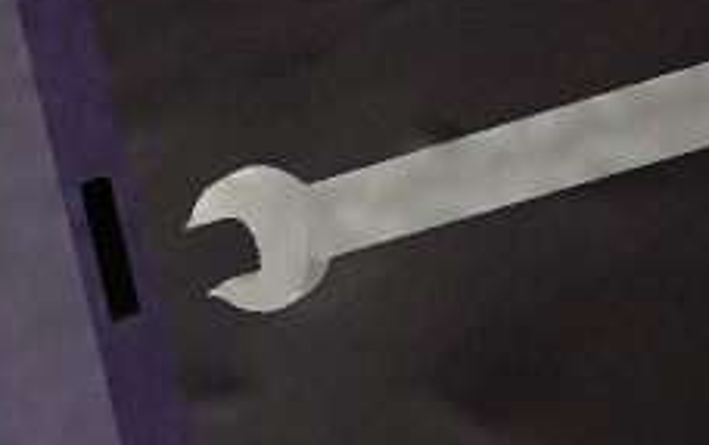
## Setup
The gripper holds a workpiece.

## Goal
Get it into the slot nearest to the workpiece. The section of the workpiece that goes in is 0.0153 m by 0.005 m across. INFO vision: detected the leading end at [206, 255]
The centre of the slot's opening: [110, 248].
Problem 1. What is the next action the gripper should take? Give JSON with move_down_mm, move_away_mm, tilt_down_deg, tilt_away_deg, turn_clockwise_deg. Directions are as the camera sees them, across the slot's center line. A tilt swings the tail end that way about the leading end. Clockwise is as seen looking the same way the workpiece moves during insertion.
{"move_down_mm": -2.1, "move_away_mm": -3.3, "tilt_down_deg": 7, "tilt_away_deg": 2, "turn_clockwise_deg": 4}

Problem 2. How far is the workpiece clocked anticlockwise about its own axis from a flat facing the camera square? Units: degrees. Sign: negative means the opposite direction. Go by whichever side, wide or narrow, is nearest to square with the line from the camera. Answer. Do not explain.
7.4
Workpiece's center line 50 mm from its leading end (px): [578, 143]
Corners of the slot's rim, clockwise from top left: [79, 184], [108, 173], [141, 312], [112, 325]
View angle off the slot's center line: 53.2°
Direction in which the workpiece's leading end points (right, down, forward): [-0.73, 0.25, 0.64]
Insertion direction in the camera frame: [-0.77, 0.13, 0.62]
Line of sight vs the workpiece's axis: 52.8°
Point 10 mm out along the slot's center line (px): [183, 238]
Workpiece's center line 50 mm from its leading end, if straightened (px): [598, 201]
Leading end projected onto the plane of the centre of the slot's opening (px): [130, 265]
